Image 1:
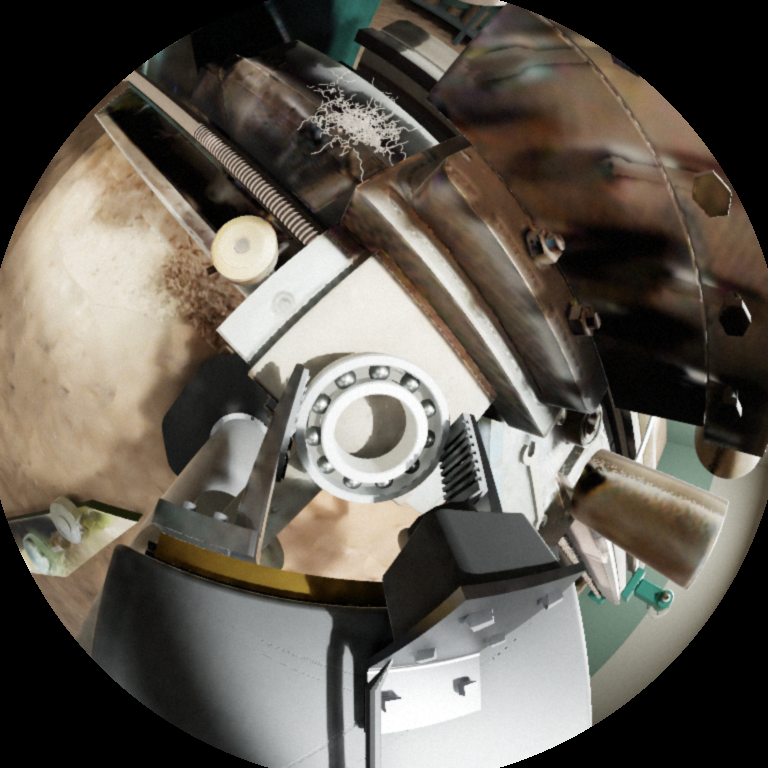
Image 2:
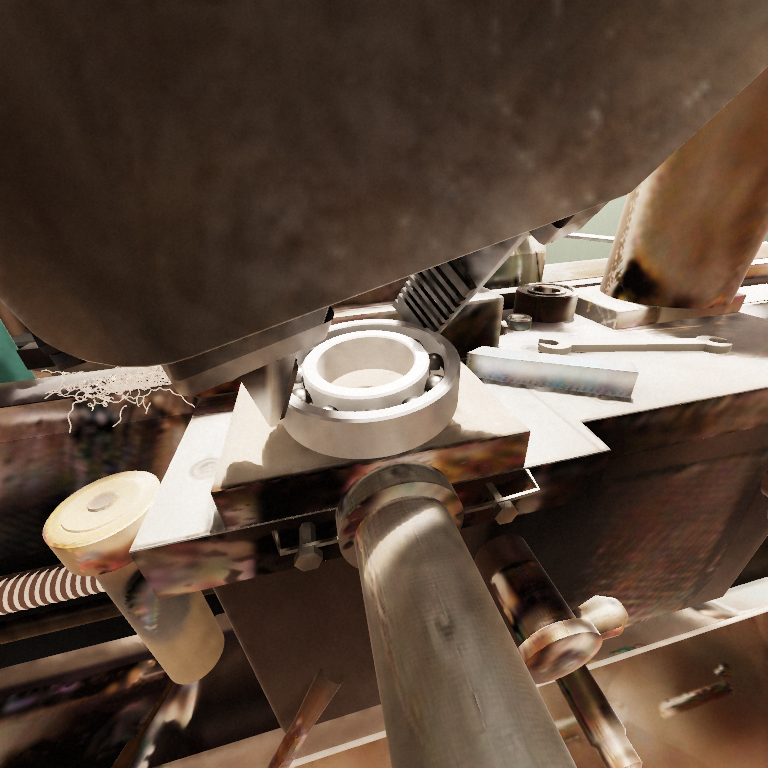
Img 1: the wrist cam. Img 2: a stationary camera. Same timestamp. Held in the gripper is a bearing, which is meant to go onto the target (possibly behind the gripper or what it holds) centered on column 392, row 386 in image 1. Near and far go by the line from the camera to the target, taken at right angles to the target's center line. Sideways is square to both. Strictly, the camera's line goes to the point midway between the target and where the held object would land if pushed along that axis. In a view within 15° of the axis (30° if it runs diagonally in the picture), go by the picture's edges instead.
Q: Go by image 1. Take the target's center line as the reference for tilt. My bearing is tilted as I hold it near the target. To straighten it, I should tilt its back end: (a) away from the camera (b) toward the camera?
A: a
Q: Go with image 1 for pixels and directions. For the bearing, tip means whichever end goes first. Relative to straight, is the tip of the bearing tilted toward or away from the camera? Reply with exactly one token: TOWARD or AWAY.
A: AWAY
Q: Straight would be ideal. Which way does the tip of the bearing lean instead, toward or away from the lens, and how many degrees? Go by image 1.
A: Away from the lens, 3°
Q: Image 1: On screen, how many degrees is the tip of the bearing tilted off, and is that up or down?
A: 5°, up
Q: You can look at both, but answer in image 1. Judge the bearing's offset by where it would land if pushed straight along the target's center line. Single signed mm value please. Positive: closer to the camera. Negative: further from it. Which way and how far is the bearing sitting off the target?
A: 5.1
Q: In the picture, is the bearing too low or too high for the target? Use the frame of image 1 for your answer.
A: It's too low in the picture.
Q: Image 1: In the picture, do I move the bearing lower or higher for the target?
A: Move it higher in the picture.
